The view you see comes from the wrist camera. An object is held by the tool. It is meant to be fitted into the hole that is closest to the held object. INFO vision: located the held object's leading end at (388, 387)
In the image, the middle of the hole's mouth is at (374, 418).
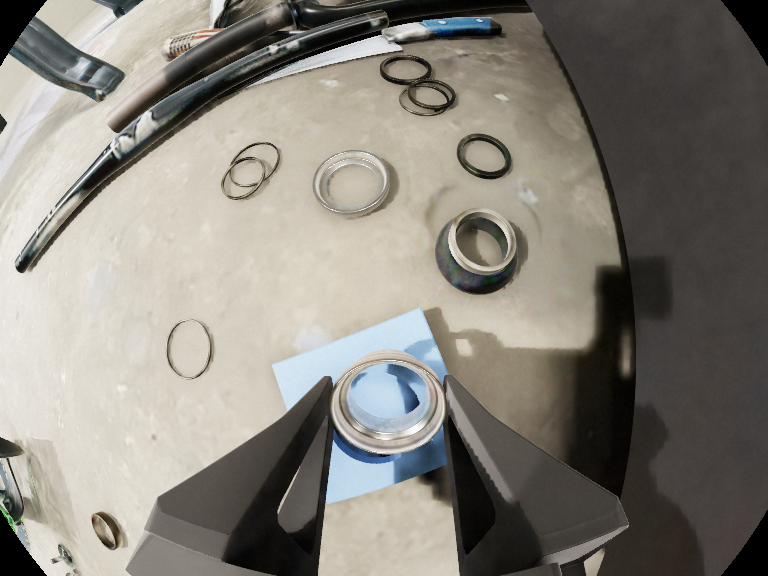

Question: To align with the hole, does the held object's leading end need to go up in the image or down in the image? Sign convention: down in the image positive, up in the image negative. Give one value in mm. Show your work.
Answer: Leading end at (388, 387), hole at (374, 418)
Gap along the axis ≈ 18.9 mm
Pushed straight in, it lands at (389, 384)
Its miss has a component of 34.7 px up in the image
Scale that way ≈ 2.12 px/mm
Offset = 34.7 / 2.12 = 16.4 mm
=> 16.4
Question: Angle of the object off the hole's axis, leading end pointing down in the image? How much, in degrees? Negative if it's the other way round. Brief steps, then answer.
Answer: Leading end at (388, 387)
10 mm back along its center line: (388, 400)
If it were straight, that would be at (388, 389)
The difference has a component of 11.8 px down in the image
At about 2.66 px/mm, that's 11.8 / 2.66 = 4.4 mm
Its tail end leans asin(4.4 / 10) = 26° that way, so its leading end points up in the image
=> -26
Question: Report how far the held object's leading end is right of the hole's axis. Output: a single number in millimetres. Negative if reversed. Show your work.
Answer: Leading end at (388, 387), hole at (374, 418)
Gap along the axis ≈ 18.9 mm
Pushed straight in, it lands at (389, 384)
Its miss has a component of 14.7 px right
Scale that way ≈ 2.18 px/mm
Offset = 14.7 / 2.18 = 6.7 mm
=> 6.7
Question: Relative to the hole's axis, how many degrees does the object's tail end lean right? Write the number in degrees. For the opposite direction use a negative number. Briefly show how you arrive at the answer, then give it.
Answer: Leading end at (388, 387)
10 mm back along its center line: (388, 400)
If it were straight, that would be at (388, 389)
The difference has a component of 0.2 px right
At about 2.73 px/mm, that's 0.2 / 2.73 = 0.1 mm
Its tail end leans asin(0.1 / 10) = 1° that way, so its leading end points left
=> 1
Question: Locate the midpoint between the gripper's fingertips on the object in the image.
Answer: (388, 388)
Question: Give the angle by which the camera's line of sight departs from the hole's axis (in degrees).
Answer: 11°
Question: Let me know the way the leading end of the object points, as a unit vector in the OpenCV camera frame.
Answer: [0.02, -0.20, 0.98]
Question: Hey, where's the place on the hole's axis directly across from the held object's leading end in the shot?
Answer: (371, 426)
